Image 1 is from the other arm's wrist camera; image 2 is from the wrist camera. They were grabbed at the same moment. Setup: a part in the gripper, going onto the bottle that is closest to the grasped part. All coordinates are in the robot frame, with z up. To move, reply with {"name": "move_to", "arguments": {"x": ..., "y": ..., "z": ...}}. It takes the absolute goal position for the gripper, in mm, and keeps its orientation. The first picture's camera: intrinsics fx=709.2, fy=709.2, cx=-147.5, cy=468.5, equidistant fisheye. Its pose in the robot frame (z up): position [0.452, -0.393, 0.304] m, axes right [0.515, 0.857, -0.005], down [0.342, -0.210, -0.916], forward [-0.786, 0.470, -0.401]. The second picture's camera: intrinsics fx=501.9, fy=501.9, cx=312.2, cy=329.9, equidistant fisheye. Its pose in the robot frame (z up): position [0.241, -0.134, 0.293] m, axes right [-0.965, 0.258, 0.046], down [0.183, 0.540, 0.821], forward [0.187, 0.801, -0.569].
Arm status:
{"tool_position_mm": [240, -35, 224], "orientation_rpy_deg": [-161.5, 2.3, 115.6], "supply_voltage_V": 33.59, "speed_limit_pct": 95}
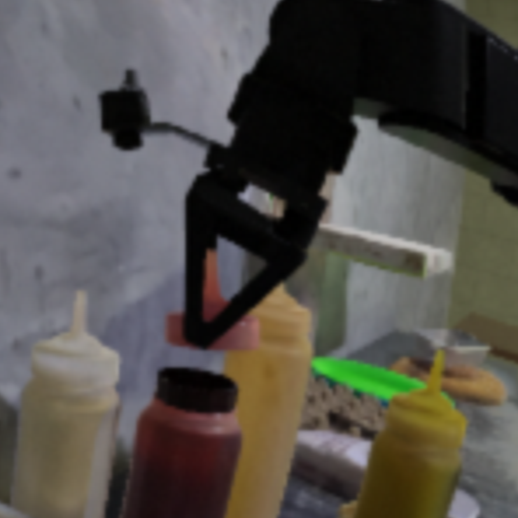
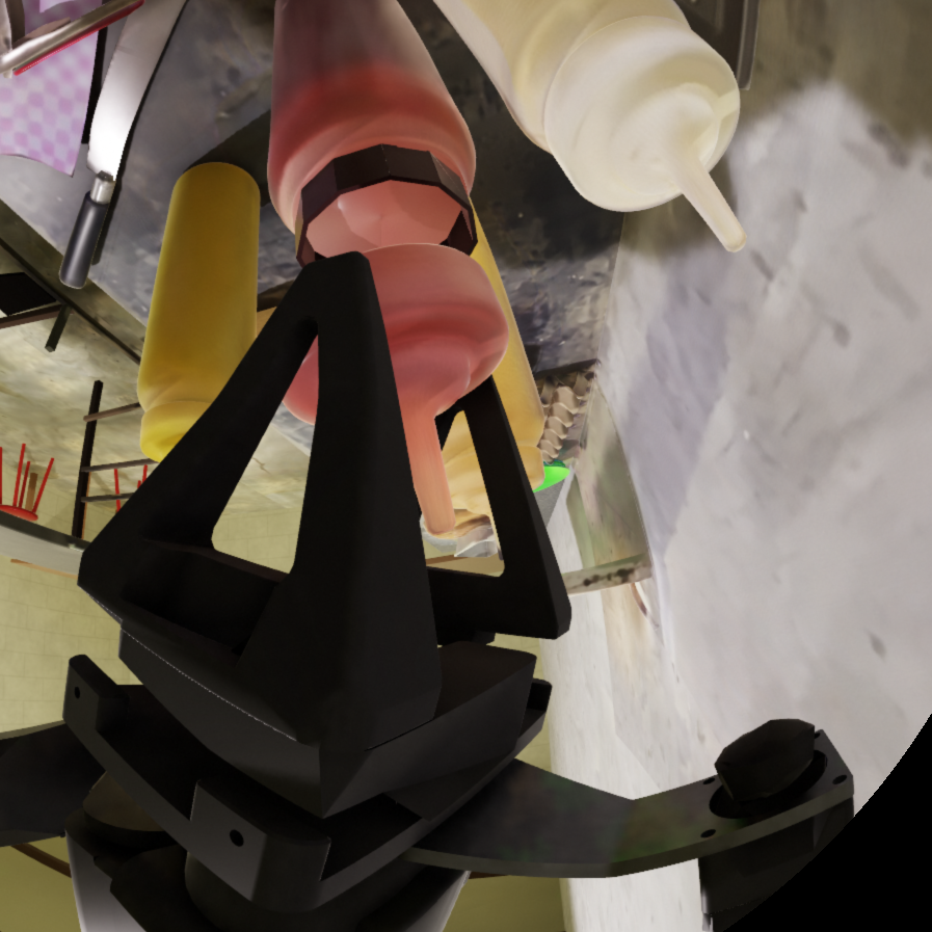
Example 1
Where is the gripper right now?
[240, -35, 224]
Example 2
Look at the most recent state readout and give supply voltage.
33.59 V
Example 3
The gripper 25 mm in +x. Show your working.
Now at [240, -35, 224]
Move by [25, 0, 0]
x: 240 + 25 = 265
y: -35 + 0 = -35
z: 224 + 0 = 224
Answer: {"name": "move_to", "arguments": {"x": 265, "y": -35, "z": 224}}
